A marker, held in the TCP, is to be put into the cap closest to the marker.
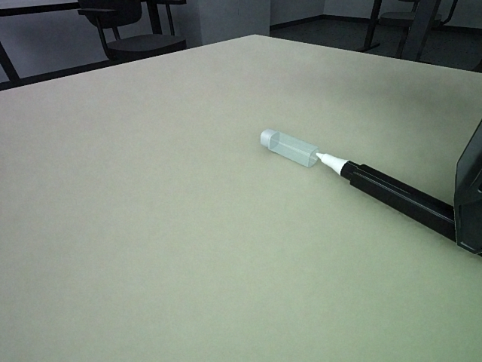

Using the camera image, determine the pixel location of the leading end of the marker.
[316, 153]
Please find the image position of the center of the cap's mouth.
[313, 157]
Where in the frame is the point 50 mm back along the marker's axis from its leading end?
[417, 205]
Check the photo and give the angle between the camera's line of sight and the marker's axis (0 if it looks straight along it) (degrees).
61°
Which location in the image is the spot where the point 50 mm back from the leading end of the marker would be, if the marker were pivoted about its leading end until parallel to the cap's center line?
[423, 198]
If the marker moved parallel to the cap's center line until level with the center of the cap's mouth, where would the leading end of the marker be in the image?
[313, 152]
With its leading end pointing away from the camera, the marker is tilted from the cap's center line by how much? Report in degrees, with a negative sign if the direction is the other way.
7
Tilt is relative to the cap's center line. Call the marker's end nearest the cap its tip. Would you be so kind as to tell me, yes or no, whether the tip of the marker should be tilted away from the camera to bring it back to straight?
No
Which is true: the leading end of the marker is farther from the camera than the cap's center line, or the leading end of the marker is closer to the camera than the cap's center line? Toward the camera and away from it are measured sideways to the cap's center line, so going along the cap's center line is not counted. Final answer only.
closer
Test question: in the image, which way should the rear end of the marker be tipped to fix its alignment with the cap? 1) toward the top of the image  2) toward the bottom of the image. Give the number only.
1
